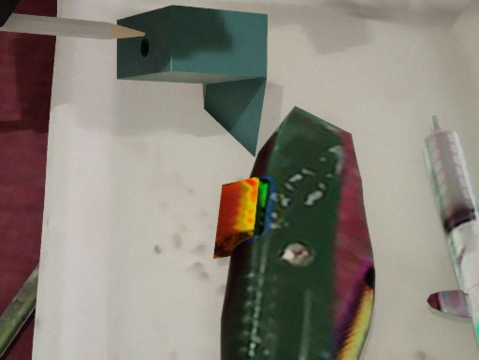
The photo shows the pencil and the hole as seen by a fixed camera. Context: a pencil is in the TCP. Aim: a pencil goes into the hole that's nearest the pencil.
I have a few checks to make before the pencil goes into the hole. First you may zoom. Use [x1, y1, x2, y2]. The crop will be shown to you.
[70, 0, 190, 120]
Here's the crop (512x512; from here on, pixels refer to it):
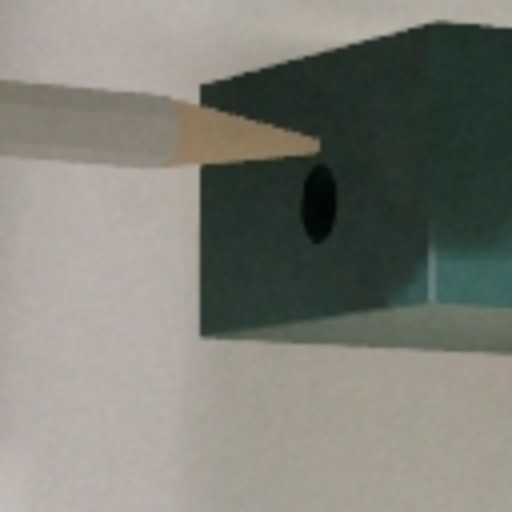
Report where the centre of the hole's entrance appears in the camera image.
(319, 203)
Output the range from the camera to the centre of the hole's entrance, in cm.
36.9 cm
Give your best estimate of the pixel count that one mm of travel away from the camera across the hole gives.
5.2
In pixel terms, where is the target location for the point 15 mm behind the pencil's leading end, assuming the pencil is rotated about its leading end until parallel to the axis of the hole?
(153, 133)
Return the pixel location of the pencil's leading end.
(316, 146)
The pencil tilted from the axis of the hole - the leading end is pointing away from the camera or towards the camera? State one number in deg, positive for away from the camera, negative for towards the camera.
-1
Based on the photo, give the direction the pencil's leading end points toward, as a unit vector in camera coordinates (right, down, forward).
[0.85, 0.00, 0.52]
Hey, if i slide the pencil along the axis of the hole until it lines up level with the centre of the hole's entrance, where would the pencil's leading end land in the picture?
(343, 148)
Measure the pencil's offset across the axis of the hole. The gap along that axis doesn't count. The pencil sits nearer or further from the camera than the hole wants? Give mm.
Nearer, 4 mm.
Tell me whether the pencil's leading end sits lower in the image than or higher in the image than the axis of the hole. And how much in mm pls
5 mm higher
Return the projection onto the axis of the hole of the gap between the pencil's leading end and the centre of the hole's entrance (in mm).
3
